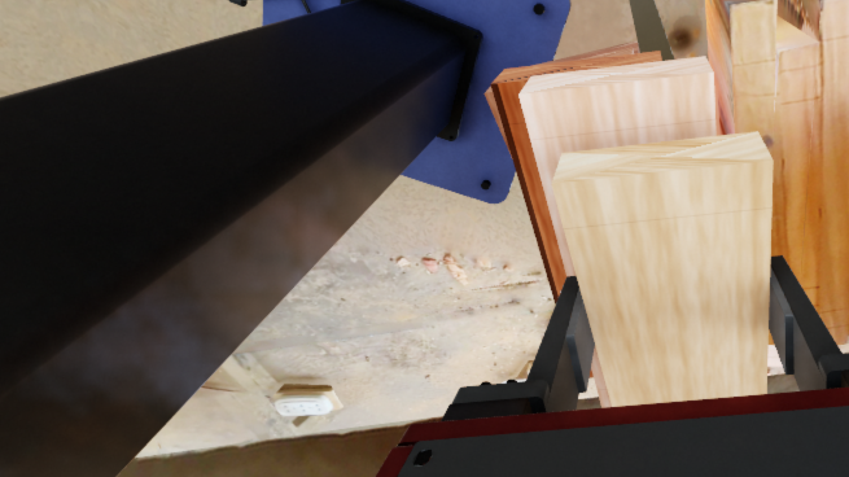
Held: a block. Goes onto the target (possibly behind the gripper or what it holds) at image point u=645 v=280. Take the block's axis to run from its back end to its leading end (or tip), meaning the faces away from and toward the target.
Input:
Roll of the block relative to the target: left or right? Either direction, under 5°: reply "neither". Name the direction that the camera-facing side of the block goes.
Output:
neither
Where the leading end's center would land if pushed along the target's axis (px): (678, 307)
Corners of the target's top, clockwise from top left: (517, 94), (714, 71), (727, 398), (601, 410)
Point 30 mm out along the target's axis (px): (646, 330)

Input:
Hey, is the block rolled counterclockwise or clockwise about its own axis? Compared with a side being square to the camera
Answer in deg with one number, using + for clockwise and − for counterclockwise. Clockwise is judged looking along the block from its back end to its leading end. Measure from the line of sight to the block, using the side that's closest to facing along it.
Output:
-1

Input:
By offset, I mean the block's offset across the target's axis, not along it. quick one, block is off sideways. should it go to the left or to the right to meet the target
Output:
to the left

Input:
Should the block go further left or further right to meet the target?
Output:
left

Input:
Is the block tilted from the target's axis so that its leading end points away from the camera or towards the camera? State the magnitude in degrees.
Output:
1° towards

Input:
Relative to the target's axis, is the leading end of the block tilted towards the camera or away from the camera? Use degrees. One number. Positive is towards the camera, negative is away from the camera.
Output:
1
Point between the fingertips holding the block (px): (676, 294)
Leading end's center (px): (680, 322)

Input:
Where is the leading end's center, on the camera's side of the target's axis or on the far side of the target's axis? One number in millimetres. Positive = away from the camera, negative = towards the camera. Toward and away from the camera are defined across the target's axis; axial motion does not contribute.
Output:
20.1

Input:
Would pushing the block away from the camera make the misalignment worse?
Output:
Yes
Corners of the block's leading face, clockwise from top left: (561, 152), (758, 131), (755, 429), (632, 439)
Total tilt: 1°
